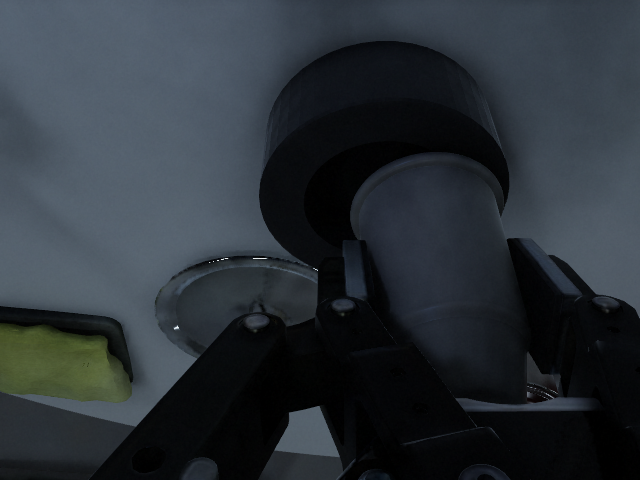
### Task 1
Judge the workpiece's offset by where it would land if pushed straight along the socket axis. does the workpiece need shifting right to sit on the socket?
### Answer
no
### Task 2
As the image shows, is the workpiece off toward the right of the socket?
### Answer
Yes
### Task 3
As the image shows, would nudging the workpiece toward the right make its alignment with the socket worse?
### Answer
Yes
